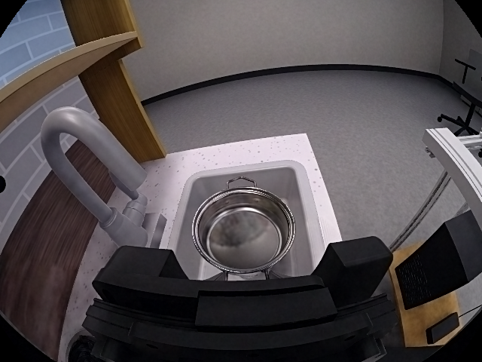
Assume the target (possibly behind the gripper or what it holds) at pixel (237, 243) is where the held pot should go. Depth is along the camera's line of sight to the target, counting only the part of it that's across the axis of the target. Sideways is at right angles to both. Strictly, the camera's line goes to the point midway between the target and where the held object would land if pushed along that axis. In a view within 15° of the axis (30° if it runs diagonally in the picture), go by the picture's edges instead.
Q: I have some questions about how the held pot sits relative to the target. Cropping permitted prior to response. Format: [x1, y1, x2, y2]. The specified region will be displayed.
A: [70, 72, 360, 362]
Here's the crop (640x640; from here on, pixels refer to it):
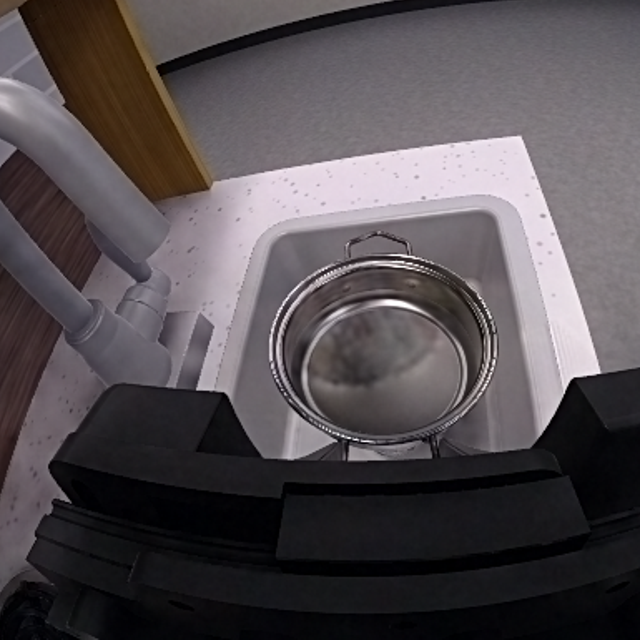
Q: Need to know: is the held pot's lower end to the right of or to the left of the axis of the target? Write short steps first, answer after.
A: Lower end at x=383, y=369, target at x=369, y=379
Gap along the axis ≈ 8.5 mm
Pushed straight in, it lands at x=387, y=376
Its miss has a component of 16.6 px to the right
Scale that way ≈ 1.98 px/mm
Offset = 16.6 / 1.98 = 8.4 mm
=> right
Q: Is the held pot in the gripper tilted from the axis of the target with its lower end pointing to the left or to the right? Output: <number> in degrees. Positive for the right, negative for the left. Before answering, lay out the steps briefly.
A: Lower end at x=383, y=369
30 mm back along its center line: x=382, y=334
If it were straight, that would be at x=370, y=338
The difference has a component of 12.6 px to the right
At about 2.33 px/mm, that's 12.6 / 2.33 = 5.4 mm
Its back end leans asin(5.4 / 30) = 10° that way, so its lower end points to the left
=> -10
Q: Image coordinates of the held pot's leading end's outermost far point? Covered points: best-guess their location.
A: x=354, y=308
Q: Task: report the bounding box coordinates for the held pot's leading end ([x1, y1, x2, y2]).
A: [299, 304, 468, 447]
